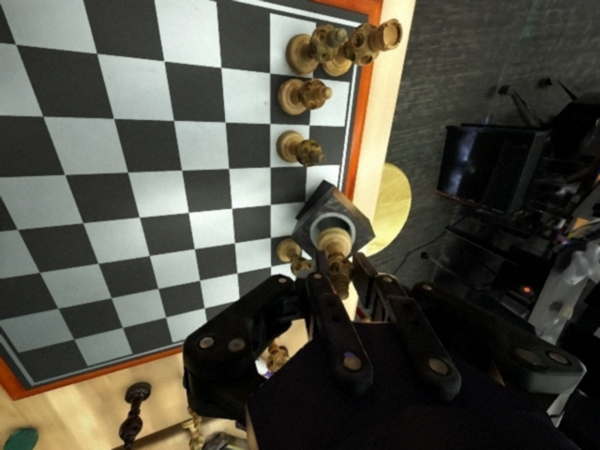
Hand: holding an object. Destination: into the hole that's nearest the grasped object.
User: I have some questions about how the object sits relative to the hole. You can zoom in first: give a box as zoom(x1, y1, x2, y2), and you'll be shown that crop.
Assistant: zoom(260, 190, 390, 320)
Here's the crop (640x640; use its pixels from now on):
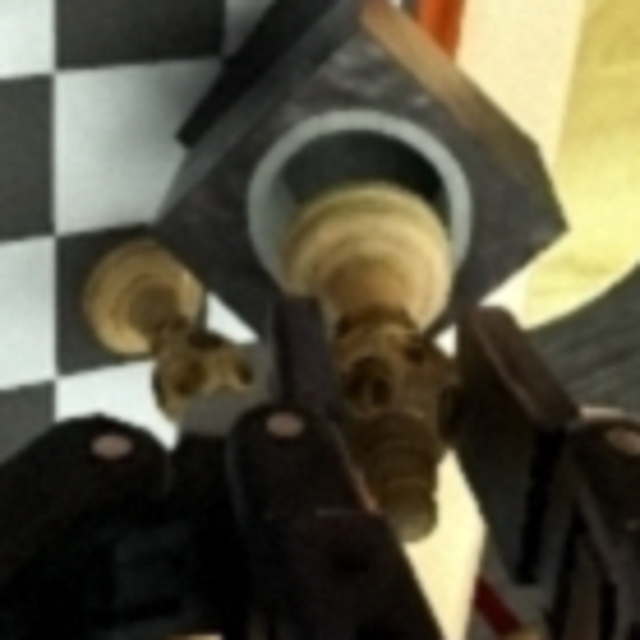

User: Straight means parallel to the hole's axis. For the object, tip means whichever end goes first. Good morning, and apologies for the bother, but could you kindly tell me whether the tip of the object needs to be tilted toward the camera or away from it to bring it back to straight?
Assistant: Away

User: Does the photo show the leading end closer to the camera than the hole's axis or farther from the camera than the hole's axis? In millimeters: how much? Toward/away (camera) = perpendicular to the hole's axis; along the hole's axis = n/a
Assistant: farther, 4.1 mm

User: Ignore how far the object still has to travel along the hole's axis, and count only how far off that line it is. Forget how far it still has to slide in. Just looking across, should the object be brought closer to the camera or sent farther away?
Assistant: closer

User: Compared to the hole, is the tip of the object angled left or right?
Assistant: Left.
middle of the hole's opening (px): (358, 216)
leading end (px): (362, 252)
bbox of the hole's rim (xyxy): [266, 128, 451, 301]
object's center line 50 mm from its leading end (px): (397, 427)
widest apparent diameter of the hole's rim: 187 px
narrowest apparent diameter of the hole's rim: 171 px
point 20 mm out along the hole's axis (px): (354, 261)
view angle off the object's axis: 29°
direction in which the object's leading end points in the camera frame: [0.04, -0.41, 0.91]
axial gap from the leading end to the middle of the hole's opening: 6.2 mm
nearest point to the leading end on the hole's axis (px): (357, 230)
